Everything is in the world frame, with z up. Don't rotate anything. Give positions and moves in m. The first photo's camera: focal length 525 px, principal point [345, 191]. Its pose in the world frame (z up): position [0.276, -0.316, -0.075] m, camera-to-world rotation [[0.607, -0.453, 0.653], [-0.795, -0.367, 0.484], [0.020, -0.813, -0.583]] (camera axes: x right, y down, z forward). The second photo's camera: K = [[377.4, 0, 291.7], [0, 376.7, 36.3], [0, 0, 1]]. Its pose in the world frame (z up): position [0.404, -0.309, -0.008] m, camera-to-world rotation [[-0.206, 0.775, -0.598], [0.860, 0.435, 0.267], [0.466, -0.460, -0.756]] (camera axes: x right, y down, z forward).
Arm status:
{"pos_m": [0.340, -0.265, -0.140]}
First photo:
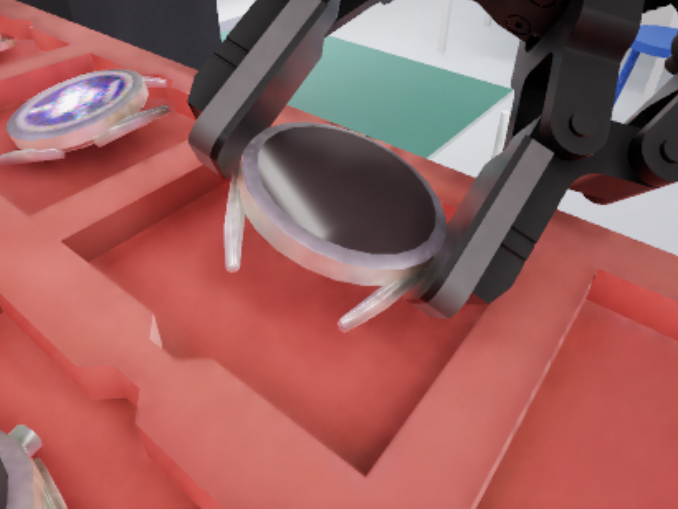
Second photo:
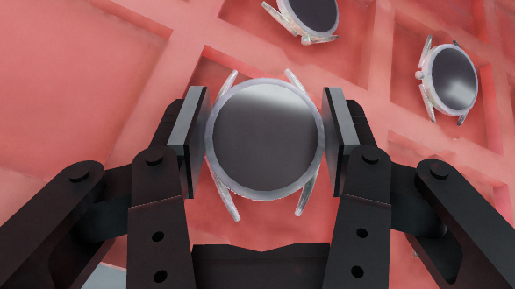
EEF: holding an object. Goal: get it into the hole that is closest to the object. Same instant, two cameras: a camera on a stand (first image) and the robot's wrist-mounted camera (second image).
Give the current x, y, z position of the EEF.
[0.340, -0.265, -0.140]
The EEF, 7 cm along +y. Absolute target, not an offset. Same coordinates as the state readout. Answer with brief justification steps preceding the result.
Now at [0.340, -0.265, -0.140]
Move by [0.000, 0.070, 0.000]
x: 0.340 + 0.000 = 0.340
y: -0.265 + 0.070 = -0.195
z: -0.140 + 0.000 = -0.140
So: [0.340, -0.195, -0.140]
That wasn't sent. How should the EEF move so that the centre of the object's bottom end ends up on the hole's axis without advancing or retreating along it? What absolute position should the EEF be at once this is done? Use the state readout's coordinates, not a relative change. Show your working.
Now at [0.340, -0.265, -0.140]
Move by [0.000, 0.010, 0.000]
x: 0.340 + 0.000 = 0.340
y: -0.265 + 0.010 = -0.255
z: -0.140 + 0.000 = -0.140
So: [0.340, -0.255, -0.140]
